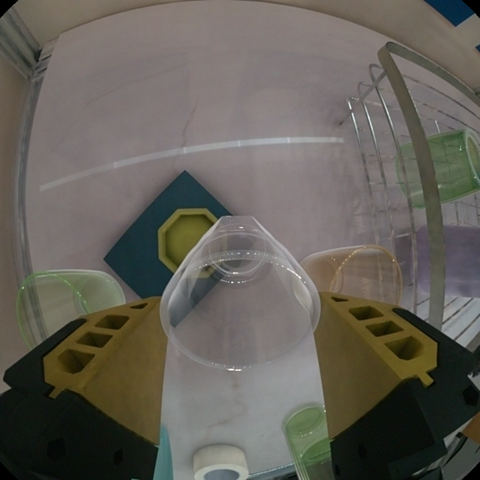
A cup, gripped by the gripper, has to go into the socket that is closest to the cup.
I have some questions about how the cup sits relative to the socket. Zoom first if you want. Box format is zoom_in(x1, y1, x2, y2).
zoom_in(120, 150, 360, 390)
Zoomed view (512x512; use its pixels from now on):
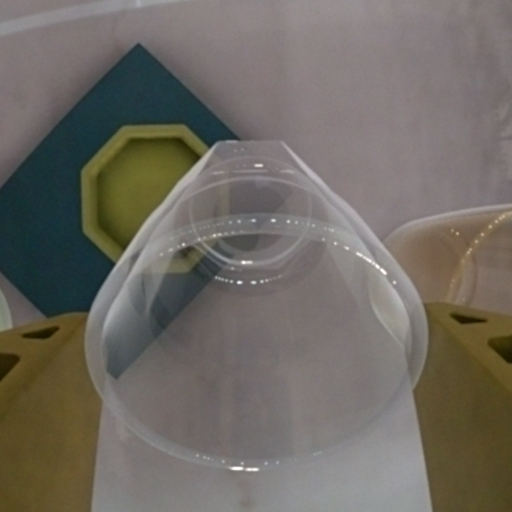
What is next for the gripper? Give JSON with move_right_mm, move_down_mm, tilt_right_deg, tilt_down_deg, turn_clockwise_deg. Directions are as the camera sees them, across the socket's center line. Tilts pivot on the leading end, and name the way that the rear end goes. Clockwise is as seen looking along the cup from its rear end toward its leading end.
{"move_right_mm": -31.0, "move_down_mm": -2.5, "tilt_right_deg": 7, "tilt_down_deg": -23, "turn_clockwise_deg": 0}
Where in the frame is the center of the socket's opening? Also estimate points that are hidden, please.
(154,199)
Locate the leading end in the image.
(250,208)
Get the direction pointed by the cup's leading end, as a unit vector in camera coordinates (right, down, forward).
[-0.03, -0.39, 0.92]
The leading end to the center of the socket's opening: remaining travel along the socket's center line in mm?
Unclear from nearly end-on: about 17 to 36 mm. A side view would help.
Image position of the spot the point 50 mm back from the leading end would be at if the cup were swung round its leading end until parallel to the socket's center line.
(285,214)
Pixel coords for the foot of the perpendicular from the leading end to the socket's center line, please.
(150,200)
